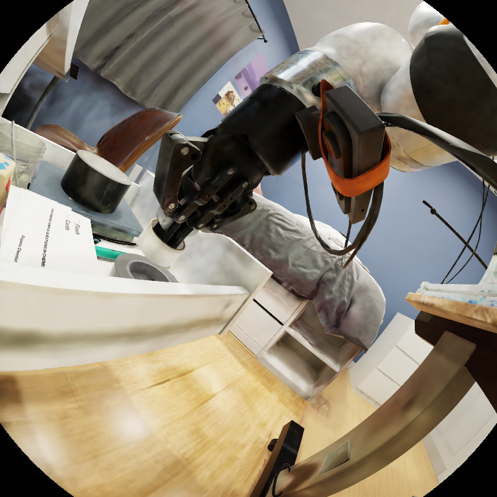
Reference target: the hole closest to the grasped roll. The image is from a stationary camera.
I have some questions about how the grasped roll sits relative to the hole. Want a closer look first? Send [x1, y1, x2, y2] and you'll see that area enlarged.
[100, 210, 200, 310]
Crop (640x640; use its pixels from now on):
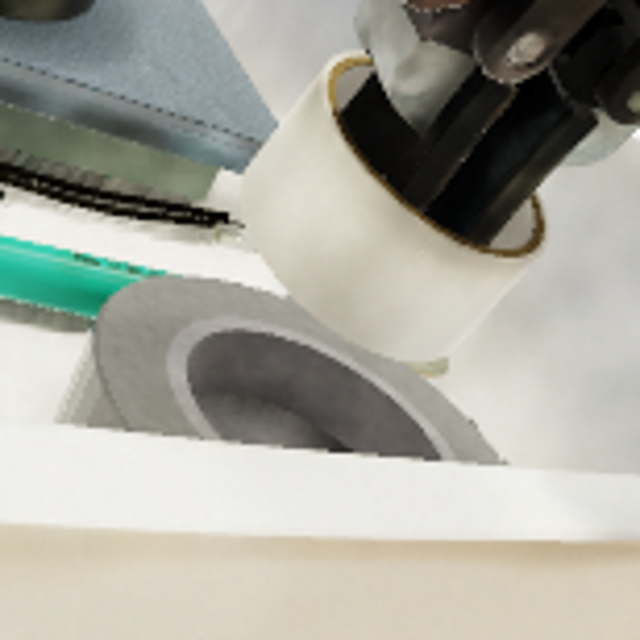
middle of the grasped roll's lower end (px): [355, 253]
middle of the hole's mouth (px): [319, 422]
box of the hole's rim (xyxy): [186, 329, 448, 523]
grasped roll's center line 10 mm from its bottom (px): [390, 210]
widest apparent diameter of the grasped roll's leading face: 275 px
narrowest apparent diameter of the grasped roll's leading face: 139 px
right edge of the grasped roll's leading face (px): [461, 338]
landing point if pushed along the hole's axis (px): [285, 380]

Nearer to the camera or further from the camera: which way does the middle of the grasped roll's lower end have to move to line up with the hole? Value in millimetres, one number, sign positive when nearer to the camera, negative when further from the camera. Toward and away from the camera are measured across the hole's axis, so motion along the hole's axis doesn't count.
7

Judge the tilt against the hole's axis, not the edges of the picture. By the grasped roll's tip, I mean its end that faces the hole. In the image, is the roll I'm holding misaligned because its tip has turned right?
No

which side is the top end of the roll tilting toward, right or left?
right

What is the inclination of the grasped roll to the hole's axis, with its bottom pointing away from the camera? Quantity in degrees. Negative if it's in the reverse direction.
9

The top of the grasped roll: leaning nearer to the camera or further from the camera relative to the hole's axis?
nearer
